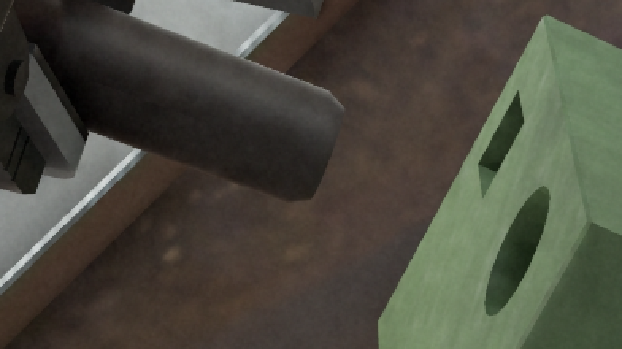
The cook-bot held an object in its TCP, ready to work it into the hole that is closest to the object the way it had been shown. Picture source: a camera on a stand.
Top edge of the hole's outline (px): (545, 185)
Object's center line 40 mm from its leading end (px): (75, 60)
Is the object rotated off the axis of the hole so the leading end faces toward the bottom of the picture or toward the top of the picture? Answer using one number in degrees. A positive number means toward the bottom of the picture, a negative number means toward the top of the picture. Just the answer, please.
-3
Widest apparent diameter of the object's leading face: 108 px
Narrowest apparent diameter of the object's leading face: 11 px
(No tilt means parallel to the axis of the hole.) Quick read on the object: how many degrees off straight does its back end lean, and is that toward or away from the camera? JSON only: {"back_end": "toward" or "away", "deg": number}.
{"back_end": "away", "deg": 4}
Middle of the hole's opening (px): (516, 251)
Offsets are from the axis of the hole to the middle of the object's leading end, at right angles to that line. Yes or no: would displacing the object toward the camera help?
Yes
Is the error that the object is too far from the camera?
Yes
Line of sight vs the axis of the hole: 76 degrees
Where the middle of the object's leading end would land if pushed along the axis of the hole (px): (505, 232)
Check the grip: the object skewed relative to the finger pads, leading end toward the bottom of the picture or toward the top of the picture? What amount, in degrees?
Down, 1 degree
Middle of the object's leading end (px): (326, 153)
